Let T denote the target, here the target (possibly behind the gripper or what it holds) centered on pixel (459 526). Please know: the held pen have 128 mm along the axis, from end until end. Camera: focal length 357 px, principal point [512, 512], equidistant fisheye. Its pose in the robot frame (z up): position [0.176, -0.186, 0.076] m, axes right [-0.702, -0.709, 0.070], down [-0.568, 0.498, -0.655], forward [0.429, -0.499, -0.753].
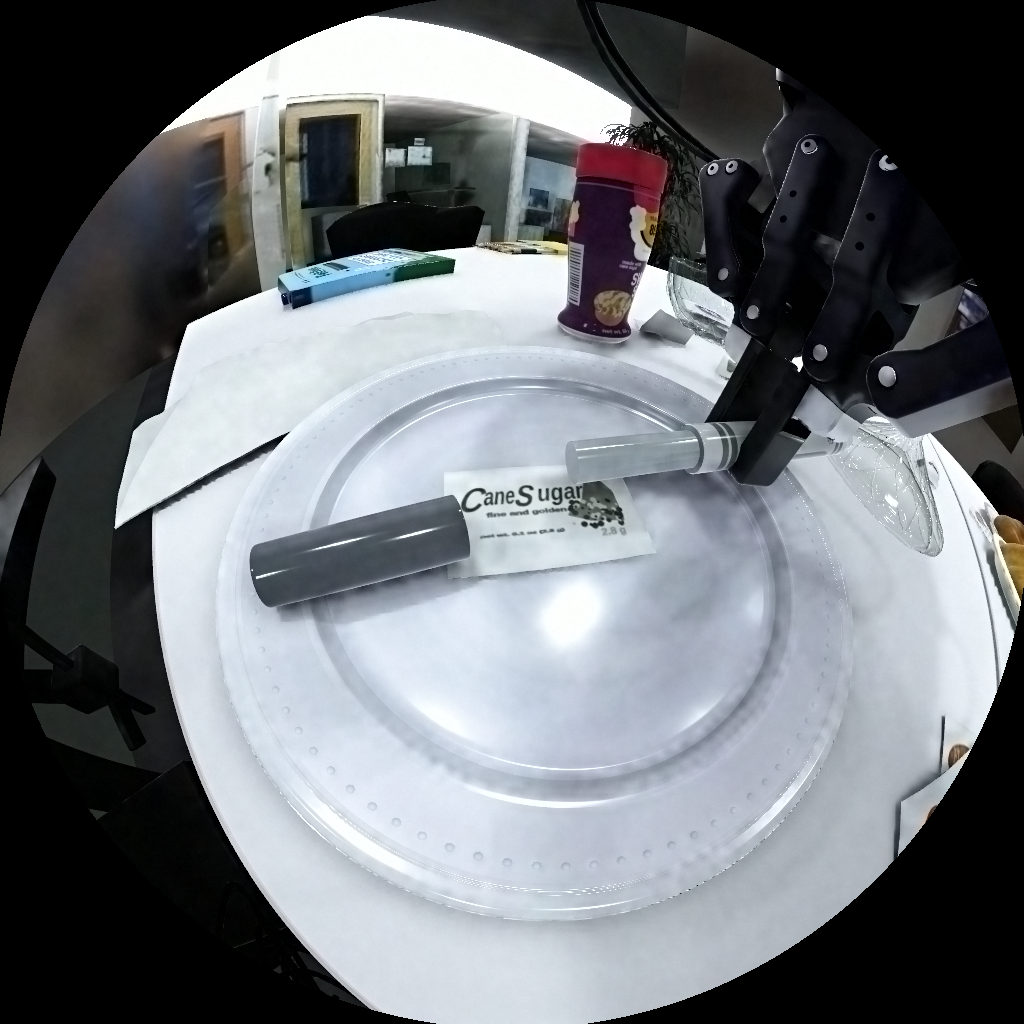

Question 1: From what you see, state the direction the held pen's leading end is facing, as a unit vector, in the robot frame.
[0.55, 0.83, -0.08]
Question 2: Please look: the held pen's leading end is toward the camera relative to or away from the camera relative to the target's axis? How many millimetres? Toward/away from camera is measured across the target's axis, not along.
Toward, 0.7 mm
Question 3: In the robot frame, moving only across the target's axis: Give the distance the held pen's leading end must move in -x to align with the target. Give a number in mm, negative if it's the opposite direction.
5.5
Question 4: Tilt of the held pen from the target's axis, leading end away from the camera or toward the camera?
Away
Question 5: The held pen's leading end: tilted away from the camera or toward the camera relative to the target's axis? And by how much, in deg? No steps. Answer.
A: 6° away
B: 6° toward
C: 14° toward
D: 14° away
D
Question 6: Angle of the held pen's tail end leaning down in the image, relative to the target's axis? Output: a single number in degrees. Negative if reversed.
5
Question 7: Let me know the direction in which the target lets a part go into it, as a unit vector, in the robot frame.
[0.36, 0.93, 0.04]
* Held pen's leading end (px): [571, 462]
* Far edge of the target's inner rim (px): [453, 526]
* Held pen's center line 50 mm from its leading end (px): [724, 446]
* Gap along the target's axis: 30.9 mm
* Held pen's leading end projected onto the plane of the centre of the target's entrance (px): [451, 488]
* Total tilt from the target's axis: 14°
